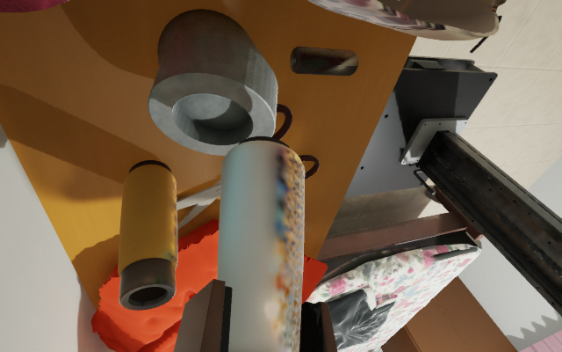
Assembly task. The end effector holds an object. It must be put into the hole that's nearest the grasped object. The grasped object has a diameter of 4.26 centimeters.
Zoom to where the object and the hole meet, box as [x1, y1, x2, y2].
[110, 0, 450, 340]
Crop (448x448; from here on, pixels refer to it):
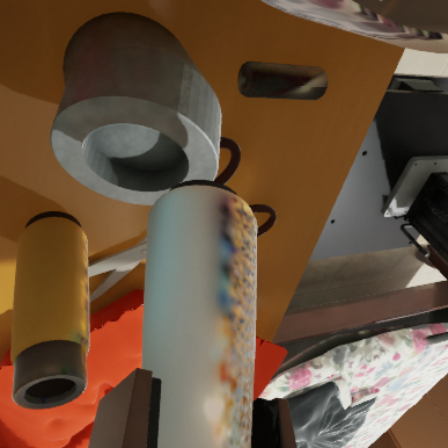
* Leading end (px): (203, 205)
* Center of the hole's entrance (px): (136, 161)
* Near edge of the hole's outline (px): (137, 124)
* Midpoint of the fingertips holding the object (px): (195, 403)
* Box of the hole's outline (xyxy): [82, 123, 189, 191]
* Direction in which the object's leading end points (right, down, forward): [0.00, -0.81, 0.59]
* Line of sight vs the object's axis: 50°
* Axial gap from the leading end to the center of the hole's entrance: 21 mm
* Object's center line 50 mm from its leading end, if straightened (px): (192, 327)
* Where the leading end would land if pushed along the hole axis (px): (206, 164)
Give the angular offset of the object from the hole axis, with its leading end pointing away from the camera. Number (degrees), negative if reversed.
7
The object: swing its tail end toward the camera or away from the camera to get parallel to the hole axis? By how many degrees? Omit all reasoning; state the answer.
Away, 7°
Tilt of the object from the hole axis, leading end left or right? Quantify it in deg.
Left, 1°
